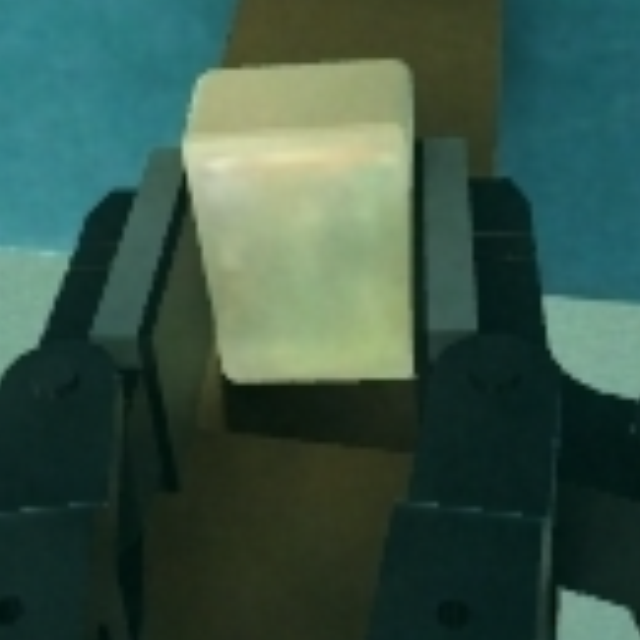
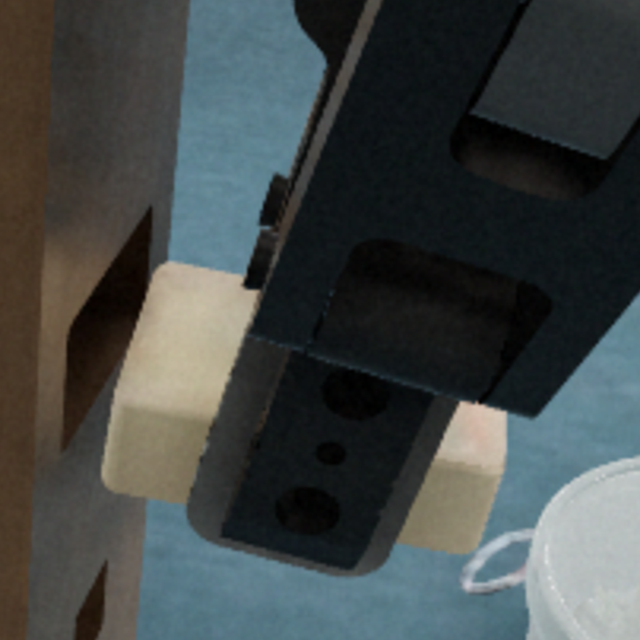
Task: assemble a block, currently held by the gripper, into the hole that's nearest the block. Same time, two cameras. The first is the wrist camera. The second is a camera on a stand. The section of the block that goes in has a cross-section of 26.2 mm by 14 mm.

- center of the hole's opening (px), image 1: (312, 386)
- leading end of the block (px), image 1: (324, 345)
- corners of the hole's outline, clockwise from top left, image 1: (216, 323), (426, 346), (418, 455), (192, 428)
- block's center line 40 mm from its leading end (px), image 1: (294, 114)
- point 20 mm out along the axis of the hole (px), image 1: (311, 287)
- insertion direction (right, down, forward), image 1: [0.02, 0.79, 0.61]
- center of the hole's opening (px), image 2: (109, 322)
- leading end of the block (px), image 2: (125, 366)
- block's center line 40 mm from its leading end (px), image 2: (470, 432)
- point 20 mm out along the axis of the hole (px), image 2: (285, 357)
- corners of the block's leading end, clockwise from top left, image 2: (157, 255), (143, 346), (91, 486), (103, 389)
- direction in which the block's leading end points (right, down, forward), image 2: [-0.96, -0.21, -0.17]
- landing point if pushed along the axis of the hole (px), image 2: (104, 362)
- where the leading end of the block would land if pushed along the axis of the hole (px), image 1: (324, 356)

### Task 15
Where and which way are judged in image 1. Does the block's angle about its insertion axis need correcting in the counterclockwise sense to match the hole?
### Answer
No.

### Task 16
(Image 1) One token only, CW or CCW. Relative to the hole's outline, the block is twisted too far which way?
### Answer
CCW

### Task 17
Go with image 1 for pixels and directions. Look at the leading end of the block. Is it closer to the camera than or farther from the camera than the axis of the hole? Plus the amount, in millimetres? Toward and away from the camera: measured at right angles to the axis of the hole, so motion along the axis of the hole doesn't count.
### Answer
farther, 4.6 mm

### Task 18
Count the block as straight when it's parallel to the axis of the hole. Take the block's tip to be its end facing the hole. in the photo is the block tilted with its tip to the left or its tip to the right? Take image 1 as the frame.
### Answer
right

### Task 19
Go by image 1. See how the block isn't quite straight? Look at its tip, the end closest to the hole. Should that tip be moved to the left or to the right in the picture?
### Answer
Left

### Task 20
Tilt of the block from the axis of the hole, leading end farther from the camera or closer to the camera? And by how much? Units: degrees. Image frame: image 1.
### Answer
closer, 4°
